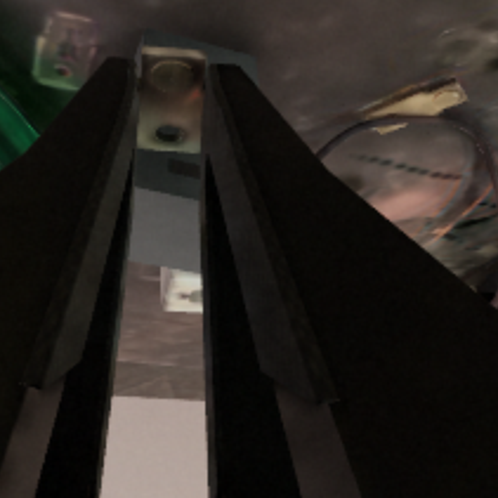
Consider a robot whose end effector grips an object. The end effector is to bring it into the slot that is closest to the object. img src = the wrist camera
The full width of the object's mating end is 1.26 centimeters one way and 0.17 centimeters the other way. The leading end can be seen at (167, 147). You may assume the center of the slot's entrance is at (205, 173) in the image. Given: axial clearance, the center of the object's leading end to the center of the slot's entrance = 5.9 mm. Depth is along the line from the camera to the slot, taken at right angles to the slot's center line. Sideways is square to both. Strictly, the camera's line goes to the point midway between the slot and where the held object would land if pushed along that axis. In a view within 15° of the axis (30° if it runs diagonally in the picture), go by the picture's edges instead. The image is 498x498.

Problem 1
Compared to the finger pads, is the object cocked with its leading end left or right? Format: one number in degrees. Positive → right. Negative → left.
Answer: 0
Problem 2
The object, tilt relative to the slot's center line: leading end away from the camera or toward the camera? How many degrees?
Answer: 8° away
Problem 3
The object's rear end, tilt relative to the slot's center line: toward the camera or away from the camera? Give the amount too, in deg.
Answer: 8° toward
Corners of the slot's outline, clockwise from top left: (172, 159), (236, 174), (237, 186), (172, 172)
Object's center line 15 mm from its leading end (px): (171, 96)
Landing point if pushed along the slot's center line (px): (158, 164)
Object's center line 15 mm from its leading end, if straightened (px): (194, 98)
